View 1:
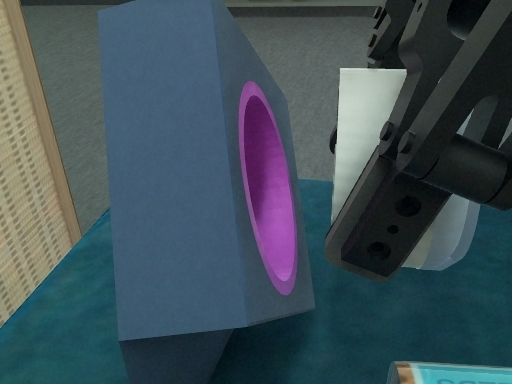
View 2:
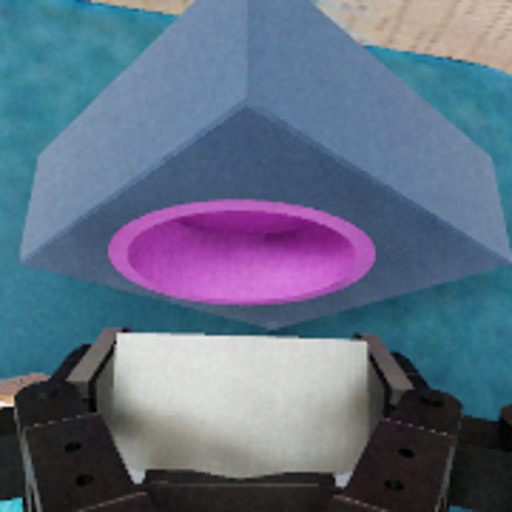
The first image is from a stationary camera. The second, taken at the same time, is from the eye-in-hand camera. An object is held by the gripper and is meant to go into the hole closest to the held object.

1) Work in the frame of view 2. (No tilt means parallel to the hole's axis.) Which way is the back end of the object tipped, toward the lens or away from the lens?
Away from the lens

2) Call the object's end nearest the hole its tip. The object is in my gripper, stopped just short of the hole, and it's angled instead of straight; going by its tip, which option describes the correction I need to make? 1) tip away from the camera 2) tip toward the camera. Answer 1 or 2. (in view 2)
1

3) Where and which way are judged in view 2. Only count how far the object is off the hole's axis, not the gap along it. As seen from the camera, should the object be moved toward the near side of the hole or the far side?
far

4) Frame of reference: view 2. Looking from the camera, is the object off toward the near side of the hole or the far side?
Near side

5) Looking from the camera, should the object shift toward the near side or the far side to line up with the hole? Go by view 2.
Far side
